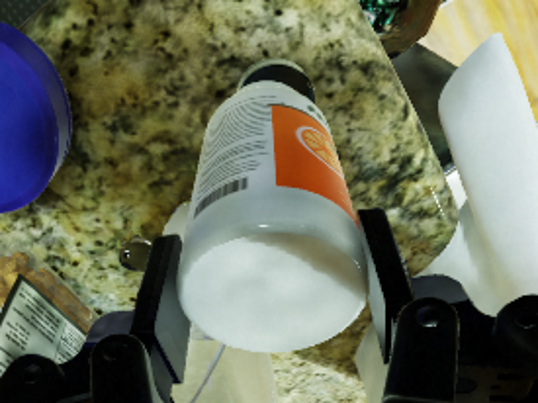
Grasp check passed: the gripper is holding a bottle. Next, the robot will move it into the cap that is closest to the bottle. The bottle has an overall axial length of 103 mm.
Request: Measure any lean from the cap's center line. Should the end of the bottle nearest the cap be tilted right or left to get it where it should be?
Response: left

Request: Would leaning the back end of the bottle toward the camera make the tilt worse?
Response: No

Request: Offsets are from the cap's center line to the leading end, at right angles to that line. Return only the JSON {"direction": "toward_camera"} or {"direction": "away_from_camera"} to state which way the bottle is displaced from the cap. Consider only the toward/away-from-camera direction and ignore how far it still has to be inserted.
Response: {"direction": "toward_camera"}

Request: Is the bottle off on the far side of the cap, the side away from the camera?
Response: No

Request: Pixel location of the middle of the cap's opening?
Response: [276, 102]

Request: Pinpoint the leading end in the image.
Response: [266, 119]

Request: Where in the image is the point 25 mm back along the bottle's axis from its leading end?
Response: [267, 147]

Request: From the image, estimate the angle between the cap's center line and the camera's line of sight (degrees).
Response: 21 degrees

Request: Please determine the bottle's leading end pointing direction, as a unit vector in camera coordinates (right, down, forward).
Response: [-0.01, -0.51, 0.86]

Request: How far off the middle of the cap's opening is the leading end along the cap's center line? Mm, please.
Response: Unclear at this size: roughly 21 to 45 mm. A closer look would settle it.

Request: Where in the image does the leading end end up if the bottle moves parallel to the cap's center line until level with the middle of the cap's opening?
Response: [261, 96]
